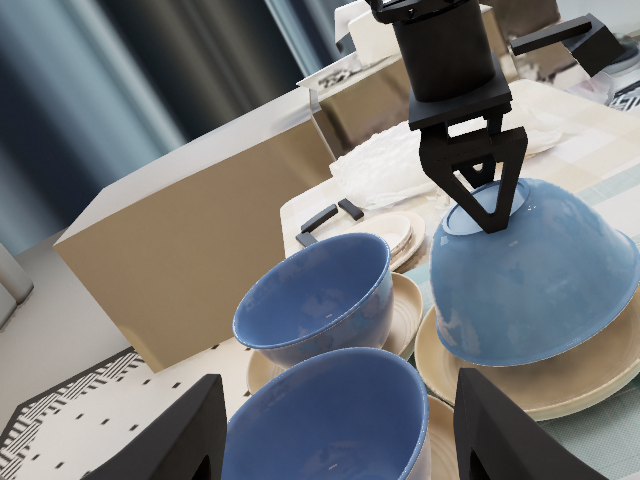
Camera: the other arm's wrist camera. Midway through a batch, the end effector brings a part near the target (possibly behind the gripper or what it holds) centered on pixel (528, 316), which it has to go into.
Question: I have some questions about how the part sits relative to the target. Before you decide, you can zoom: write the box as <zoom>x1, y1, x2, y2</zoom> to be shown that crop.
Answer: <zoom>270, 110, 640, 480</zoom>
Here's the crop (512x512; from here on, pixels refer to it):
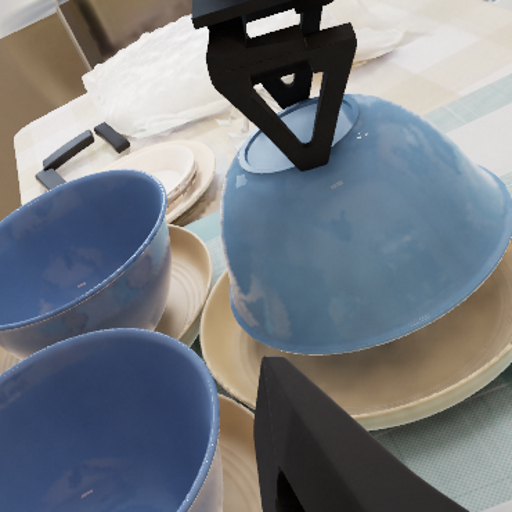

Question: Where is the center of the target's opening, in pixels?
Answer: (357, 286)

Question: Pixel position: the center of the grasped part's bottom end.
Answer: (360, 248)

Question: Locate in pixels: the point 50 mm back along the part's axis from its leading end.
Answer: (325, 184)

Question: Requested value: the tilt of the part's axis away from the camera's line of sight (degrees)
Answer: 55°

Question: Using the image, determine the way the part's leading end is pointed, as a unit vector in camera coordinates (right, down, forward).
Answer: [0.53, 0.77, 0.36]

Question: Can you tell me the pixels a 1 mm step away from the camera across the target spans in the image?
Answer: 1.1

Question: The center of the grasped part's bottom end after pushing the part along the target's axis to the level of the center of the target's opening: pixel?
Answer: (367, 263)

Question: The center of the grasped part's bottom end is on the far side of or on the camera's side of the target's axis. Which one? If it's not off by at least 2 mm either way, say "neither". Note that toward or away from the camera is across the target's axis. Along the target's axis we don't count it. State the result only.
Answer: far side

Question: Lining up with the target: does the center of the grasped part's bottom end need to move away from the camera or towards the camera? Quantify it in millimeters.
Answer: towards, 17.5 mm

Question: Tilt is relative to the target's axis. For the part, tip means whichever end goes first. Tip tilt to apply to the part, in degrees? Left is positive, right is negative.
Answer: +5°
